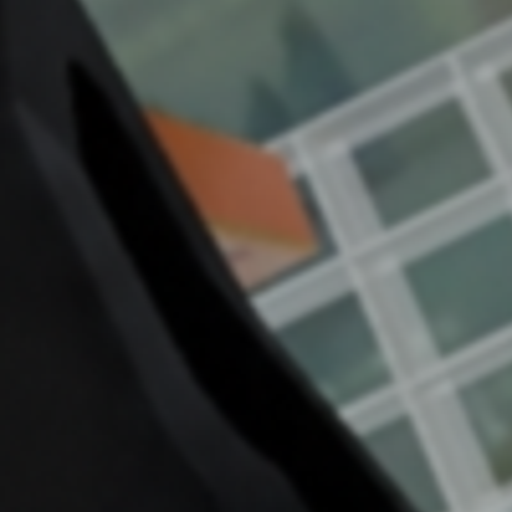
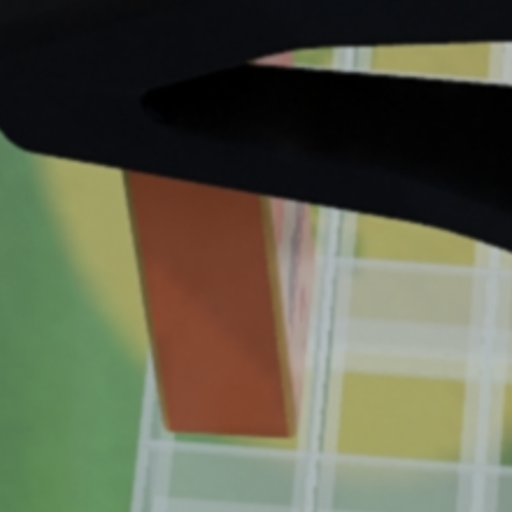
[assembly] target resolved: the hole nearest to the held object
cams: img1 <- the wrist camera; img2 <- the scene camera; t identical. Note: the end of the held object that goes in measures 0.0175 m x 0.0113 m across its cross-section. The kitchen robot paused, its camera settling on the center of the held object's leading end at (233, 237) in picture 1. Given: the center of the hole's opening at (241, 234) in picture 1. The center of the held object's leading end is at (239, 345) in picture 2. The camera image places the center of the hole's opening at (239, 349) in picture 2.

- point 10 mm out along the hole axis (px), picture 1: (214, 228)
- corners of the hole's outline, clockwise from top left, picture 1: (146, 216), (289, 140), (339, 253), (192, 330)
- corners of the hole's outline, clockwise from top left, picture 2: (169, 254), (323, 263), (309, 447), (153, 437)
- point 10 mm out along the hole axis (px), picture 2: (240, 284)
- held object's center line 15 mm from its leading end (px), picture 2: (228, 258)
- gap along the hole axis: 1.5 mm
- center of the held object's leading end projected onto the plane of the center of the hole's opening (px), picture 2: (239, 355)
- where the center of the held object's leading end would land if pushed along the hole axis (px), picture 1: (237, 237)

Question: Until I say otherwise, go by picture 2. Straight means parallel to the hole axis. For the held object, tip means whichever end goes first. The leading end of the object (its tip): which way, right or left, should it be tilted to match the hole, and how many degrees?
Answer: Left, 4°

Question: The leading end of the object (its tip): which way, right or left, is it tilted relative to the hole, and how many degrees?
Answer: Right, 4°

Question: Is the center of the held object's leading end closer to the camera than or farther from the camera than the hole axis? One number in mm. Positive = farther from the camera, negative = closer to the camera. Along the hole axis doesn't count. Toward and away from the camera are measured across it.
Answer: -0.6

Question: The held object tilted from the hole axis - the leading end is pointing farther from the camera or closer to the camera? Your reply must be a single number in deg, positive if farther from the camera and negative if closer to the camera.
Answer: +4
